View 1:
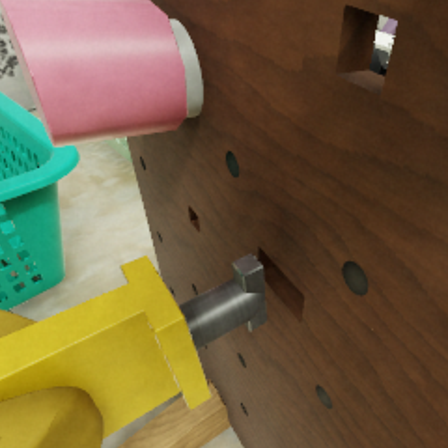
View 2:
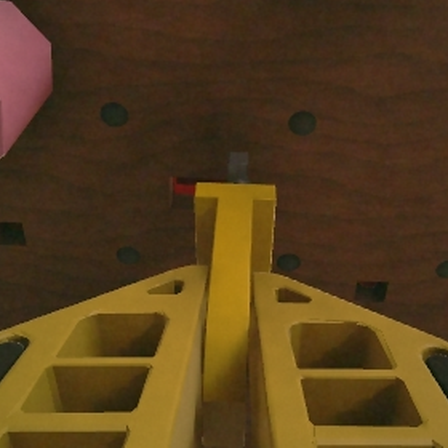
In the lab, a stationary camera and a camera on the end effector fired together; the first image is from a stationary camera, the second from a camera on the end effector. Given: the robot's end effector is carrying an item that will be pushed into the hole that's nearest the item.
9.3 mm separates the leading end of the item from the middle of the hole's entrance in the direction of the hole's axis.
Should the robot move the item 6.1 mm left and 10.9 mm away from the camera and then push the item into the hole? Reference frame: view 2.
Not yet. Tilt the item's tail end 3.8° toward the camera, pivoting on its leading end. Then make that move, and push it straight in.
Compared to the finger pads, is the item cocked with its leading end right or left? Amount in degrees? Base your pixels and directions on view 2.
Right, 1.3°
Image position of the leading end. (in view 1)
[260, 289]
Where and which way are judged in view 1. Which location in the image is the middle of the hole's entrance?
[279, 283]
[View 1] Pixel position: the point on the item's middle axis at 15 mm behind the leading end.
[180, 331]
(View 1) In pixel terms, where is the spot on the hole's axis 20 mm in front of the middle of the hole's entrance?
[194, 324]
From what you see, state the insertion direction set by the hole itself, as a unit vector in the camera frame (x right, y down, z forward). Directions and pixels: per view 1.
[0.78, -0.34, 0.52]
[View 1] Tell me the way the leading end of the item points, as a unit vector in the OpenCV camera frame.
[0.79, -0.39, 0.48]
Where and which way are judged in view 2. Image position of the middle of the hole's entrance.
[208, 194]
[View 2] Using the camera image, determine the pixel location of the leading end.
[238, 182]
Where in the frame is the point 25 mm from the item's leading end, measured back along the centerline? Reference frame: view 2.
[232, 272]
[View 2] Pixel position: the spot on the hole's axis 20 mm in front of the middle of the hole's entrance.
[200, 253]
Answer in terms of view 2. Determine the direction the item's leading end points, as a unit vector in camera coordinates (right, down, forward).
[0.01, -0.60, 0.80]
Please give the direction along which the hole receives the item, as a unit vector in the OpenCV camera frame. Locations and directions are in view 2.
[0.01, -0.55, 0.84]
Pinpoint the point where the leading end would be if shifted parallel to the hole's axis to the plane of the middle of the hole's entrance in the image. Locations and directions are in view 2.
[239, 157]
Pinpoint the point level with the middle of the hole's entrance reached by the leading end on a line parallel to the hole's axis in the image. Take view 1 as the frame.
[301, 269]
